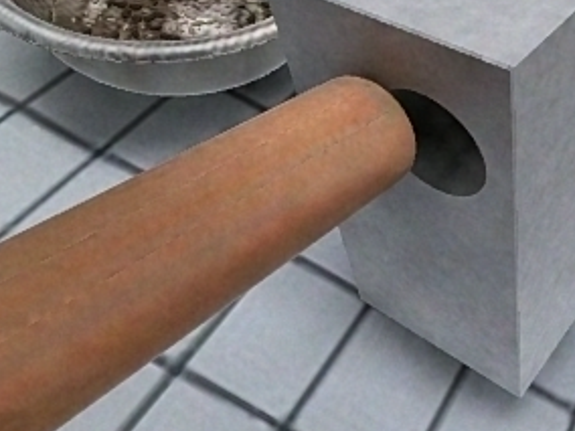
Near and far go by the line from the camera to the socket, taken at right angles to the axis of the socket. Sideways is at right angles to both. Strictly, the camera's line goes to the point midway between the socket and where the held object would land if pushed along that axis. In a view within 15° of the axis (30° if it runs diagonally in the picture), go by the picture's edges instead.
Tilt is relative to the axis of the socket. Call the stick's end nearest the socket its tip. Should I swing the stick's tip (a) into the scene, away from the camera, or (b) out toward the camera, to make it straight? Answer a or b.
b
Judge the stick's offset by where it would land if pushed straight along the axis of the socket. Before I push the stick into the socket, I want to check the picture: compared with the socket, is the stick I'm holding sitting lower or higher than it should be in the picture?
higher
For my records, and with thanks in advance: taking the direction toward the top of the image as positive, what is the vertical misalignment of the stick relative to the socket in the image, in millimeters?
+11 mm
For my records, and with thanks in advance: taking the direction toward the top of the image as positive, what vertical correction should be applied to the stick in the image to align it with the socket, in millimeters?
-11 mm
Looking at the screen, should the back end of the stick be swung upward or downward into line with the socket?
downward
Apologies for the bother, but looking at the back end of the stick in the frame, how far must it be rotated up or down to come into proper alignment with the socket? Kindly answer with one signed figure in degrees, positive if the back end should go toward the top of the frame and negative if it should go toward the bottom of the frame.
-6°
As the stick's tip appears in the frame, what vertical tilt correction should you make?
Tip tilted up
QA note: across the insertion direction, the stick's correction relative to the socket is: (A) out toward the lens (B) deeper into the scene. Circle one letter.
A
